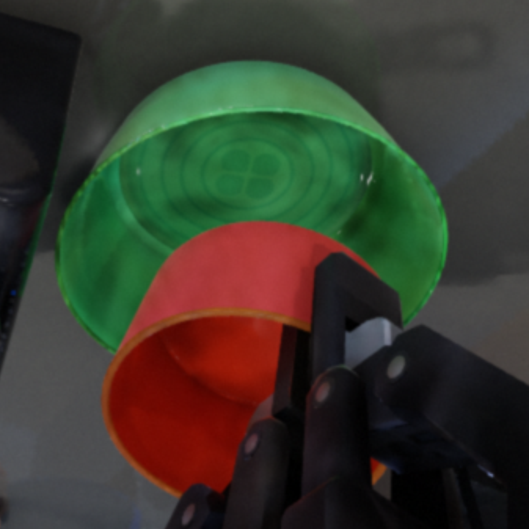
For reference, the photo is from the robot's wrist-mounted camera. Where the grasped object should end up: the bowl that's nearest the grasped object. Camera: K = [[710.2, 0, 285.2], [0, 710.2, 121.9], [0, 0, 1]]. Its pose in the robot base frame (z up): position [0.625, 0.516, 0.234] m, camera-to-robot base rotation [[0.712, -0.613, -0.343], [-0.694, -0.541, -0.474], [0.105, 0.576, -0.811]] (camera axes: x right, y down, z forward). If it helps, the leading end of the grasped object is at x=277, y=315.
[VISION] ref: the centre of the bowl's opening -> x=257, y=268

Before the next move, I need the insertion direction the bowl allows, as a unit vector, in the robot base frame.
[0.00, 0.00, -1.00]

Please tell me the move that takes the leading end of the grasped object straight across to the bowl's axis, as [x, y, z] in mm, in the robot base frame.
[-4.0, 2.1, 0.0]

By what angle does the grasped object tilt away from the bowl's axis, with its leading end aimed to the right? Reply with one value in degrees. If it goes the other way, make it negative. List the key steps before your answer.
Leading end at x=277, y=315
30 mm back along its center line: x=258, y=402
If it were straight, that would be at x=289, y=411
The difference has a component of 29.2 px to the left
At about 4.05 px/mm, that's 29.2 / 4.05 = 7.2 mm
Its tail end leans asin(7.2 / 30) = 14° that way, so its leading end points to the right
=> 14

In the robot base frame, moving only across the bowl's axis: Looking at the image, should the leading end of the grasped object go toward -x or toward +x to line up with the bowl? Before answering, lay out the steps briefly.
Move to the right ≈ -4.4 mm, along [0.76, -0.65, 0.00]
Move away from the viewer ≈ 1.0 mm, along [-0.65, -0.76, 0.00]
x: -4.4 × 0.76 + 1.0 × -0.65 = -4.0 mm
=> -x

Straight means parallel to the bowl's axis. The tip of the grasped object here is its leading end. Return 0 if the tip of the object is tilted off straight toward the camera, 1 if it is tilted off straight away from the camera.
1

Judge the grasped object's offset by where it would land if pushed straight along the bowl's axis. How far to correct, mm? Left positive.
4.4 mm

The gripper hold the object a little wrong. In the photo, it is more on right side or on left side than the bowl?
Right side

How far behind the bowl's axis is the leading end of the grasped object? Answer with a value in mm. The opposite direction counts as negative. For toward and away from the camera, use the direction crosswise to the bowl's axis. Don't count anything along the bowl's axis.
-1.0

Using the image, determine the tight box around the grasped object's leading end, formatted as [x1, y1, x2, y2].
[161, 218, 396, 398]

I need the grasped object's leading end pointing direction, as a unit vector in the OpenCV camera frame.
[0.14, -0.48, 0.86]

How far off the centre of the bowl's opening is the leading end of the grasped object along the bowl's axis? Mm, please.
19.5 mm

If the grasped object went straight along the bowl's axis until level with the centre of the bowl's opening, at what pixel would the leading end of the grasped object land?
x=271, y=264

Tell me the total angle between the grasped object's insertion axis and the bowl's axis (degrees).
16°
